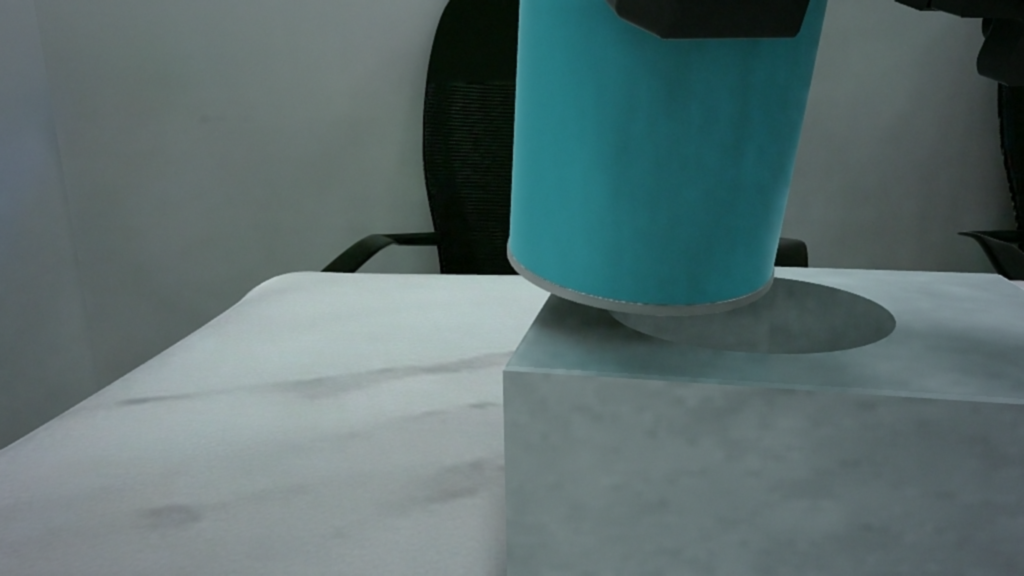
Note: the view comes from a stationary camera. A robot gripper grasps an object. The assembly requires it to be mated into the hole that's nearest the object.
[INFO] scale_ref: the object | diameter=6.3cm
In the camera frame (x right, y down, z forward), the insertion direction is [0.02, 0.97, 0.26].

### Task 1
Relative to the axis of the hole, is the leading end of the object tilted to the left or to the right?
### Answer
Left
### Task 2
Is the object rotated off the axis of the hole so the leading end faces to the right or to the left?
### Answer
Left
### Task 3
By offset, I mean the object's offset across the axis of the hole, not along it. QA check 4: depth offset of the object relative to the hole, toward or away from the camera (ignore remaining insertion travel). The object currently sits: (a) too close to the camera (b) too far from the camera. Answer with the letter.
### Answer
b
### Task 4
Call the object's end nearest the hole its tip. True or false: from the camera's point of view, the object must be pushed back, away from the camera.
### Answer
False
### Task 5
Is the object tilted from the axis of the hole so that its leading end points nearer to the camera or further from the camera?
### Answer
Further
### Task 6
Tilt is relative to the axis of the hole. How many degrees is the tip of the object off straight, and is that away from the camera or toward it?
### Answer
8°, away from the camera
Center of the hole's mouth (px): [743, 306]
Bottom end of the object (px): [637, 258]
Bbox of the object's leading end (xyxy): [507, 215, 772, 316]
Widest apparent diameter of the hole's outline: 290 px
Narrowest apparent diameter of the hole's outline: 78 px
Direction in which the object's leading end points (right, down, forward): [-0.04, 0.91, 0.41]
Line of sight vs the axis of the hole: 74°
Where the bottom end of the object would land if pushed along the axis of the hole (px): [635, 298]
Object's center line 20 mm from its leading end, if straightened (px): [639, 175]
